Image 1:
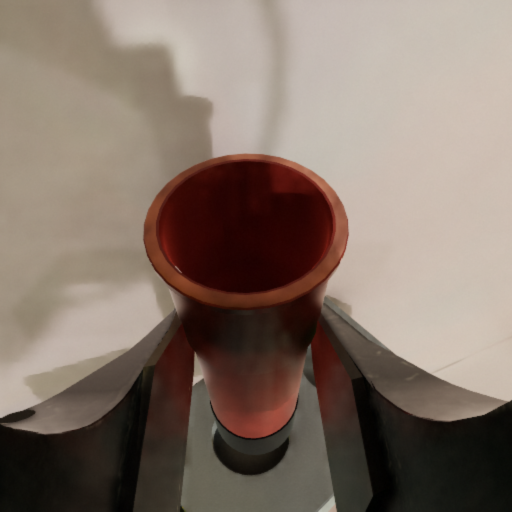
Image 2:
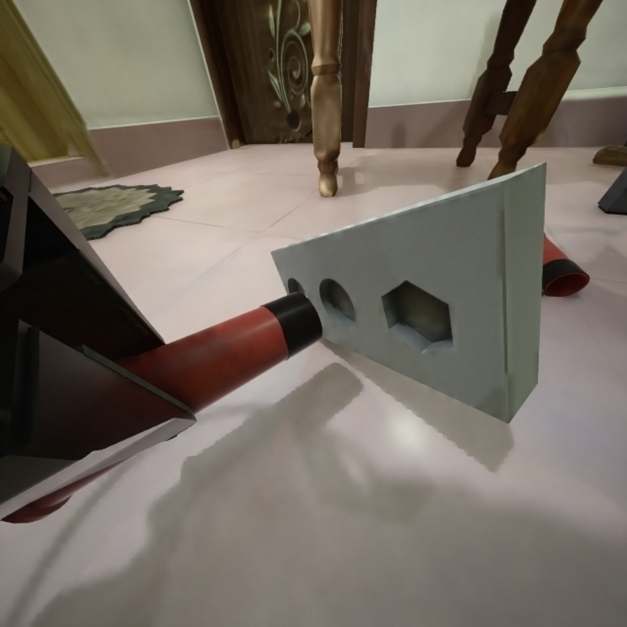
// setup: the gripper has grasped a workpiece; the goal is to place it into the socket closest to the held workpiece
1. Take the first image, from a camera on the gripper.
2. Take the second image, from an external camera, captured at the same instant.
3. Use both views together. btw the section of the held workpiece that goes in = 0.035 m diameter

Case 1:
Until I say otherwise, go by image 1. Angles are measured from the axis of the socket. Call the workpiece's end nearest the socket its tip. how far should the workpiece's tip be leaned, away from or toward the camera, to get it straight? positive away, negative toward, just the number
-4.2°
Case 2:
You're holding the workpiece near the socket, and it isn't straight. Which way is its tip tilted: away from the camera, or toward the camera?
away
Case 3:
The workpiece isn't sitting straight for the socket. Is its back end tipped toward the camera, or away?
Toward
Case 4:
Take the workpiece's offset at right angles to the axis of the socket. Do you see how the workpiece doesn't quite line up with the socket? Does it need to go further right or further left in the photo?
It needs to go further left.
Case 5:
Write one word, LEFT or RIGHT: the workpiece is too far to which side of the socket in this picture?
RIGHT
